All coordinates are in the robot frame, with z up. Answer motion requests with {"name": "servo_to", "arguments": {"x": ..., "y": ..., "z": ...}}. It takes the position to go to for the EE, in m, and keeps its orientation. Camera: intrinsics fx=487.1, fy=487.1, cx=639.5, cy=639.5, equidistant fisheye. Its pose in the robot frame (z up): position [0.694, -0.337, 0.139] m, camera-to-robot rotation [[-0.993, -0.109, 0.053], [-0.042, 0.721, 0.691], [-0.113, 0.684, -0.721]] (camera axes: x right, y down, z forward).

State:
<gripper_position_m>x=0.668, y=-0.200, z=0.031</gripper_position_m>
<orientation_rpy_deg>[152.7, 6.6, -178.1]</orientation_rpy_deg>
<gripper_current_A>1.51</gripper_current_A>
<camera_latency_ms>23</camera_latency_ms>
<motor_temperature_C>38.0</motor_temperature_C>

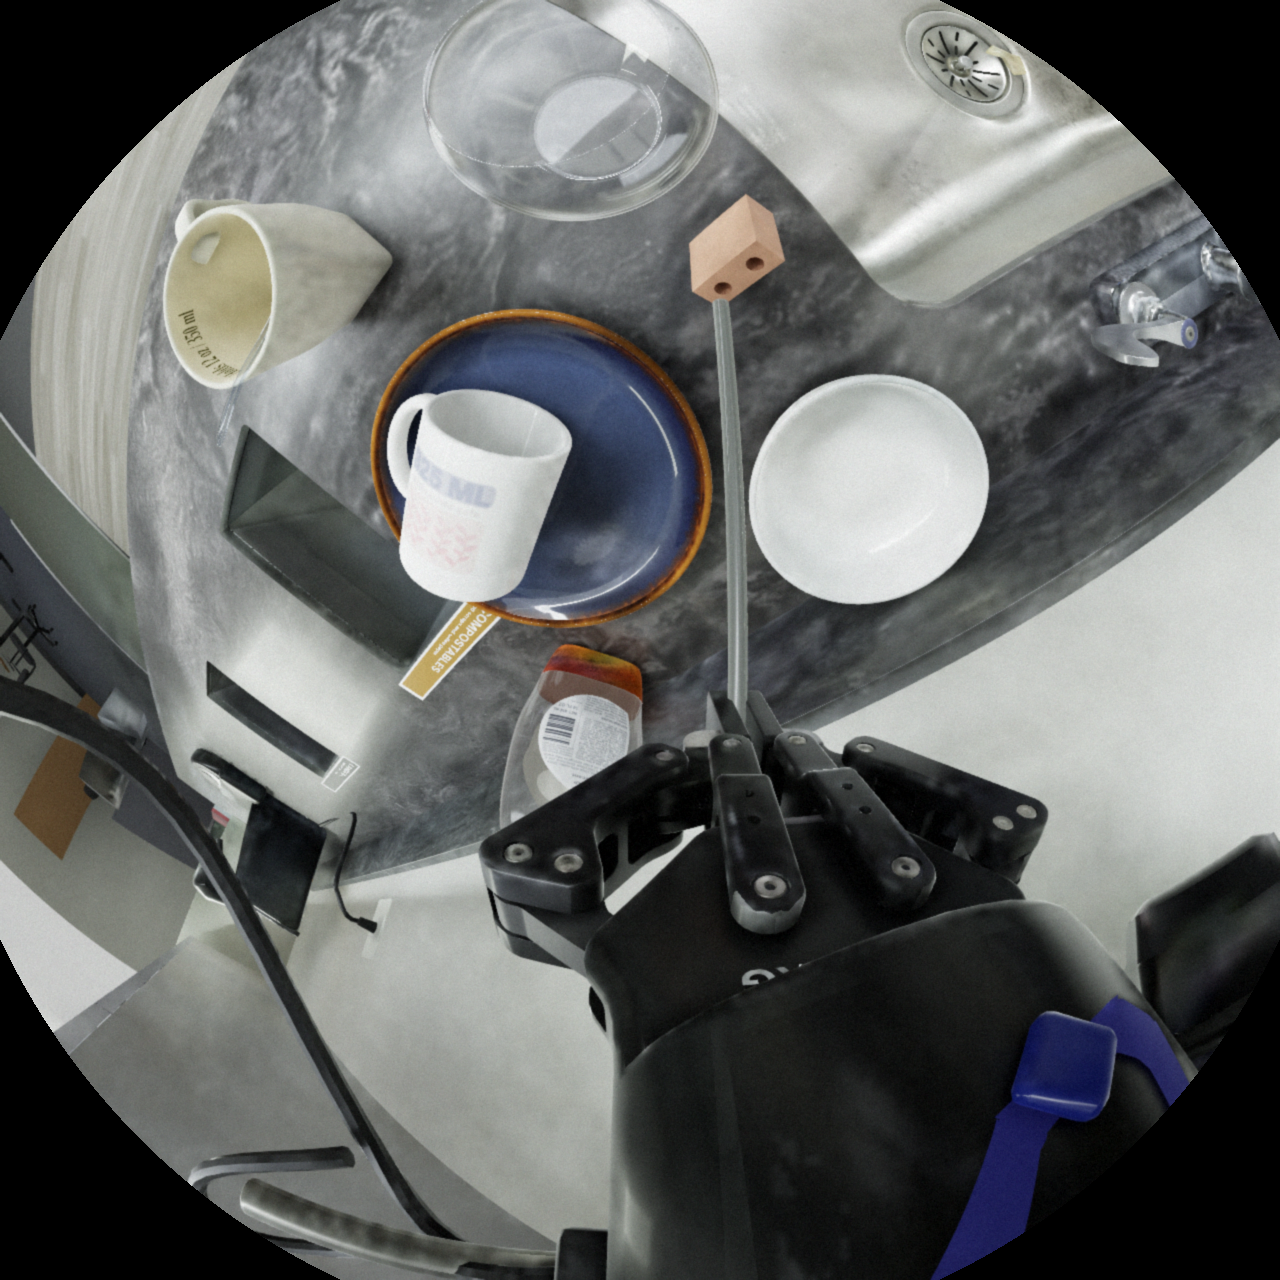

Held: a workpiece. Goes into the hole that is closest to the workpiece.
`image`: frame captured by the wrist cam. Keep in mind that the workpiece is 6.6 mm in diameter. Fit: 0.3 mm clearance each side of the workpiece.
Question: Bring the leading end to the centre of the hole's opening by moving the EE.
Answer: {"name": "servo_to", "arguments": {"x": 0.668, "y": -0.207, "z": 0.032}}
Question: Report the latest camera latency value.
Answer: 23 ms
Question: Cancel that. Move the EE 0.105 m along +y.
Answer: {"name": "servo_to", "arguments": {"x": 0.668, "y": -0.095, "z": 0.031}}
